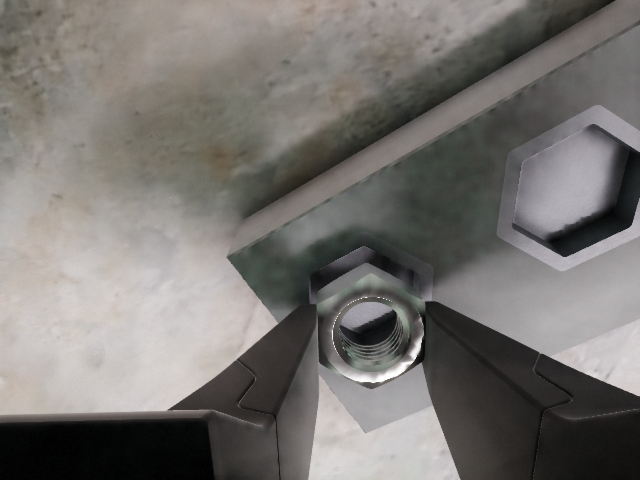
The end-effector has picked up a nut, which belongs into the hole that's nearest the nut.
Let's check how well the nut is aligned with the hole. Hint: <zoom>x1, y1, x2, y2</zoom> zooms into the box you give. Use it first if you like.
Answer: <zoom>300, 200, 480, 380</zoom>
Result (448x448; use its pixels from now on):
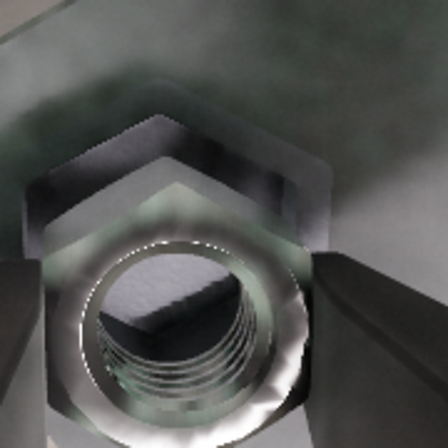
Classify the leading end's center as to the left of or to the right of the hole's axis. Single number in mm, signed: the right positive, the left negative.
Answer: +0.3
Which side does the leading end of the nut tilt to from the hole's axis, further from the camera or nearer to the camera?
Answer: Further
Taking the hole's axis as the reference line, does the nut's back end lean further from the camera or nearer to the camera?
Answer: Nearer
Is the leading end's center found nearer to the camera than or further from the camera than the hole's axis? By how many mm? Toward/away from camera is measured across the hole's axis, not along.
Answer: Further, 0.2 mm
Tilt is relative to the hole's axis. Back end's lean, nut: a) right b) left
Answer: a
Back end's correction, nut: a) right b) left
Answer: b
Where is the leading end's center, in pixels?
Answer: x=165, y=287
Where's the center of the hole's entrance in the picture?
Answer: x=158, y=253
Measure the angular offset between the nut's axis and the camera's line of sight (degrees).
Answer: 20 deg
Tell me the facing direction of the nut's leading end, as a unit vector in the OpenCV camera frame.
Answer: [0.00, -0.18, 0.98]
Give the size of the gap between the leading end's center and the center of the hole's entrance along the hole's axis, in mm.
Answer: 5.7 mm
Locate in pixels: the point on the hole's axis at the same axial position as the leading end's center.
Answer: x=162, y=285
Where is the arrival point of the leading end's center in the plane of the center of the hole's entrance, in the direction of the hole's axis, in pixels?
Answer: x=161, y=255
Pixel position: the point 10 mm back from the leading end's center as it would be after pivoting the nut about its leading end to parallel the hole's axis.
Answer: x=173, y=351
